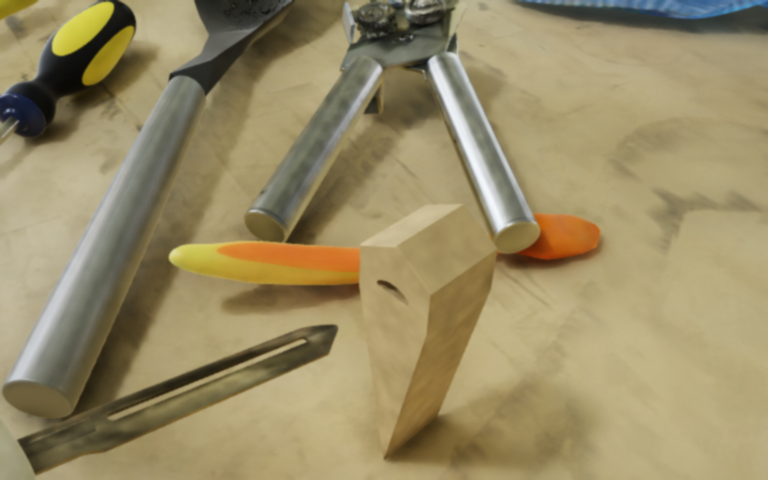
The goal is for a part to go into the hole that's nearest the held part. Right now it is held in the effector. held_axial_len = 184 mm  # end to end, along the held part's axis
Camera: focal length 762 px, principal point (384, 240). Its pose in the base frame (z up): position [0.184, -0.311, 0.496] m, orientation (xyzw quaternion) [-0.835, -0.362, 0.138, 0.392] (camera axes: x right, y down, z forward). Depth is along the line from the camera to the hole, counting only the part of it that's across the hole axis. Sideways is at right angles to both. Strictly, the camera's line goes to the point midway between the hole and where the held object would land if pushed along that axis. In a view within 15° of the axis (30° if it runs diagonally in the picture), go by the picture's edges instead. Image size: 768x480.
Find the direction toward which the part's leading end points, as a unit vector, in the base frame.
[0.01, 0.98, -0.22]

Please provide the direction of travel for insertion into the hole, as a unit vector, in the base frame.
[0.00, 1.00, 0.00]

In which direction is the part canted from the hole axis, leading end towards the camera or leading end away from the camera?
away

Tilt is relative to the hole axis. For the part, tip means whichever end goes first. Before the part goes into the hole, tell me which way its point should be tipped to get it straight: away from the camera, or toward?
Toward

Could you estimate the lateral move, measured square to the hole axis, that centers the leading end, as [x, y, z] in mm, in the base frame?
[0.2, 0.0, 0.3]

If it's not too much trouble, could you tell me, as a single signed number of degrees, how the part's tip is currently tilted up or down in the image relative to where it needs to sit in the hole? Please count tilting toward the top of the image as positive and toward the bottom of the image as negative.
-8°

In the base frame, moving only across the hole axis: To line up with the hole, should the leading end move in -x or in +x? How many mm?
0 mm

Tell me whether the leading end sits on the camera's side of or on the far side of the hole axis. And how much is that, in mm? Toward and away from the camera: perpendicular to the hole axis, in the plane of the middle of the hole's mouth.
0 mm

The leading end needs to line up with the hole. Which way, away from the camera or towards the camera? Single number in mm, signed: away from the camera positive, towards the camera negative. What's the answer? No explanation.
0

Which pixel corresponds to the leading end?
(337, 327)

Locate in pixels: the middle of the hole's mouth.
(392, 290)

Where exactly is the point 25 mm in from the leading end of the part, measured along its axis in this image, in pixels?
(246, 367)

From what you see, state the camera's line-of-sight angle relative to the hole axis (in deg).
58

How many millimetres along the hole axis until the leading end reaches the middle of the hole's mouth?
17 mm

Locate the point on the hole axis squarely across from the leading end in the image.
(337, 326)
